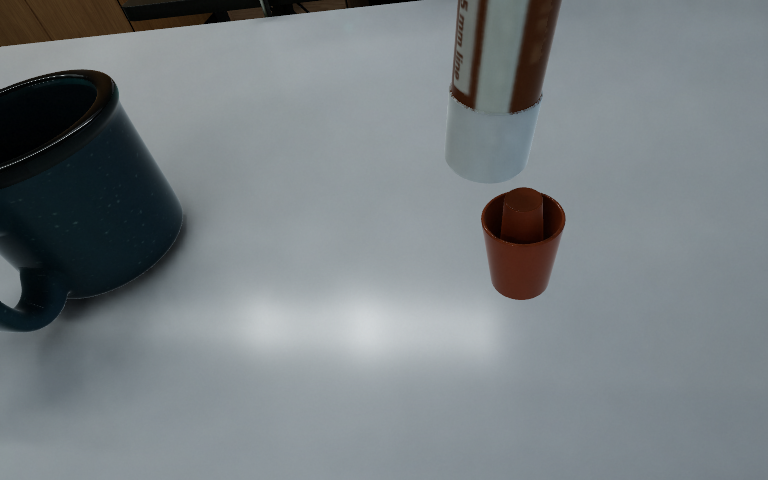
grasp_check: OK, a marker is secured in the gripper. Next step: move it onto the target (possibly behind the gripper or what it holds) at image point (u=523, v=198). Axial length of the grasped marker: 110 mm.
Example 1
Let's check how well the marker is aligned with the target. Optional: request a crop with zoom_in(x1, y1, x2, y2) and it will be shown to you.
zoom_in(370, 0, 640, 270)
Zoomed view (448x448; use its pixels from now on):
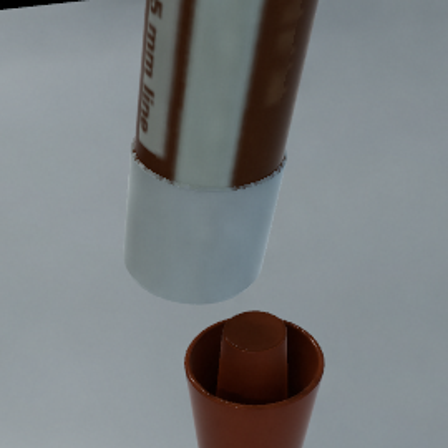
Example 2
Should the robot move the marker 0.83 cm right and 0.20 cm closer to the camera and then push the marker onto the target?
Not yet. Tilt the marker's rear end 8 degrees left, pivoting on its lower end. Then make that move, and guide it straight on.
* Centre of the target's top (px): [254, 330]
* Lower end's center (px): [190, 263]
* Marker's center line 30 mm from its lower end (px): [224, 32]
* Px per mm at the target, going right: 7.7
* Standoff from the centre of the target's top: 1.00 cm
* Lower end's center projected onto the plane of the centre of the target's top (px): [192, 321]
